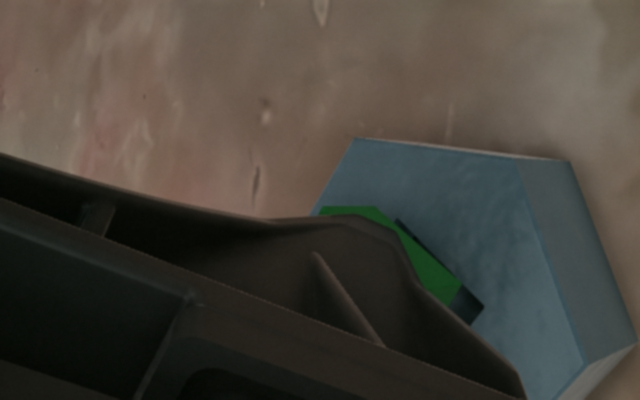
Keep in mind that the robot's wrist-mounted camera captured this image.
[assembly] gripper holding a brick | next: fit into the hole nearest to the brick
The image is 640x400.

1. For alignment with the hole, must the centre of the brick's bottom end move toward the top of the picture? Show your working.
Leading end at [387, 293], hole at [405, 306]
Gap along the axis ≈ 6.9 mm
Pushed straight in, it lands at [403, 290]
Its miss has a component of 16.6 px toward the top of the picture
Scale that way ≈ 3.93 px/mm
Offset = 16.6 / 3.93 = 4.2 mm
Answer: no

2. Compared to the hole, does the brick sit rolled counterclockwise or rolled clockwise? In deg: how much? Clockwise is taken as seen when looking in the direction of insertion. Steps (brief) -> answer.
Across its leading end, its midline runs from [347, 254] to [430, 335]
Matched to the hole, that would run from [350, 250] to [427, 340]
So it's rolled about 5° counterclockwise
Answer: counterclockwise, 5°

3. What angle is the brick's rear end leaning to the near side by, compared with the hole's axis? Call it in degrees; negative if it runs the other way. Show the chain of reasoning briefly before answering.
If it were straight, the brick would be seen about 38° from end-on
It's seen about 39° from end-on
Its rear end leans 39 - 38 = 1° to the far side, so its leading end points to the near side
Answer: -1

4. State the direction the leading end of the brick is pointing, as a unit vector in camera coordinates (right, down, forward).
[0.70, 0.00, 0.72]

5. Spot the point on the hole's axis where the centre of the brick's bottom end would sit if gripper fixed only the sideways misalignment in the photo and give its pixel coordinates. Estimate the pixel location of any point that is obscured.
[388, 310]
